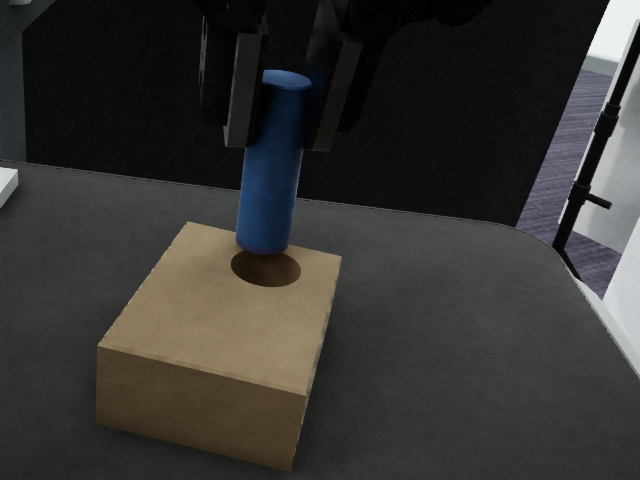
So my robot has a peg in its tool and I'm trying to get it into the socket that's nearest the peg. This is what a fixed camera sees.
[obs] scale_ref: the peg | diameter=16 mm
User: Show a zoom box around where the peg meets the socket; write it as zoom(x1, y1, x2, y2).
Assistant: zoom(90, 60, 410, 380)
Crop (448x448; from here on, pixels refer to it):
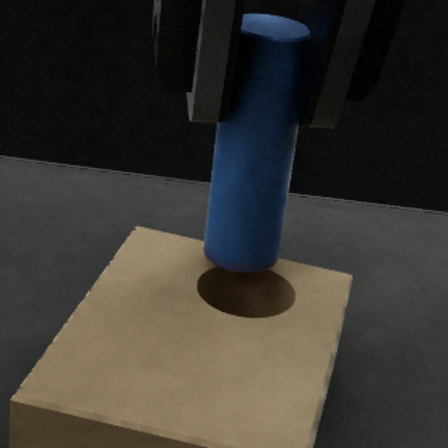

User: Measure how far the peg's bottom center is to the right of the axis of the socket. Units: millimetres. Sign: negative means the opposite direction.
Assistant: -2.3

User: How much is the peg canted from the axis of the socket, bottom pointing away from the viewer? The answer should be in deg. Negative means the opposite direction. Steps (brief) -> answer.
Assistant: Bottom at (240, 255)
30 mm back along its center line: (258, 123)
If it were straight, that would be at (260, 125)
The difference has a component of 1.4 px away from the viewer
At about 1.92 px/mm, that's 1.4 / 1.92 = 0.7 mm
Its tail end leans asin(0.7 / 30) = 1° that way, so its bottom points toward the viewer
So: -1

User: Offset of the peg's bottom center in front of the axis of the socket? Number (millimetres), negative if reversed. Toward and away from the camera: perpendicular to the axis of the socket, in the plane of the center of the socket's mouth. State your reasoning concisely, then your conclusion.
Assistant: Bottom at (240, 255), socket at (246, 289)
Gap along the axis ≈ 0.9 mm
Pushed straight in, it lands at (240, 258)
Its miss has a component of 29.7 px away from the viewer
Scale that way ≈ 2.48 px/mm
Offset = 29.7 / 2.48 = 12.0 mm
So: -12.0

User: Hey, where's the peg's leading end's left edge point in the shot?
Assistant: (203, 250)

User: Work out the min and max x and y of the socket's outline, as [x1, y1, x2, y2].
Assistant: [196, 264, 295, 317]

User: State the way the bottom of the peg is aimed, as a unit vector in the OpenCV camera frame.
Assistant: [-0.15, 0.87, 0.46]
